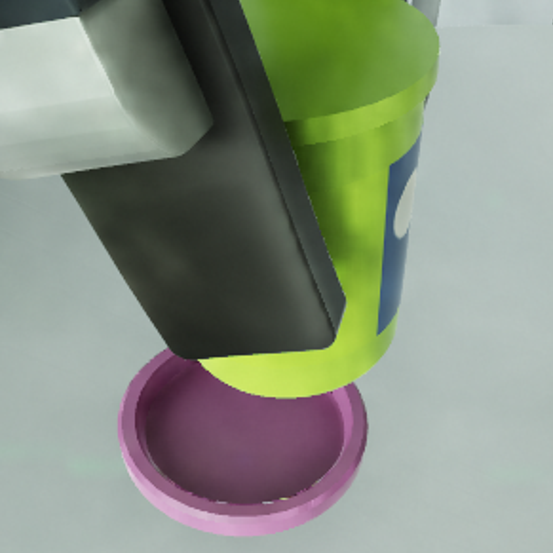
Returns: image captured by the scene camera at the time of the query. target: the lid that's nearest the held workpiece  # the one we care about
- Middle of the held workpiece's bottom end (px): (295, 324)
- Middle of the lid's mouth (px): (245, 412)
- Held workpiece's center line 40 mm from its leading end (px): (264, 81)
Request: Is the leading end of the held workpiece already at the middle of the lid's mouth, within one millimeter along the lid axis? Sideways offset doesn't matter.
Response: No
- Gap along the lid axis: 24 mm
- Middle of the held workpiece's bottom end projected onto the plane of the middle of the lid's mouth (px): (293, 413)
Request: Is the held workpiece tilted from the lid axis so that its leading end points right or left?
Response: Right
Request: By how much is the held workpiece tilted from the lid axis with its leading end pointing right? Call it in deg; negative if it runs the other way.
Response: 6
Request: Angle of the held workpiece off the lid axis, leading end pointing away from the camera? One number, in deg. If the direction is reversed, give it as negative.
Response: -3
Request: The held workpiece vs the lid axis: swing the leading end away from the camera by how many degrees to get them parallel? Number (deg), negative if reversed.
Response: 3
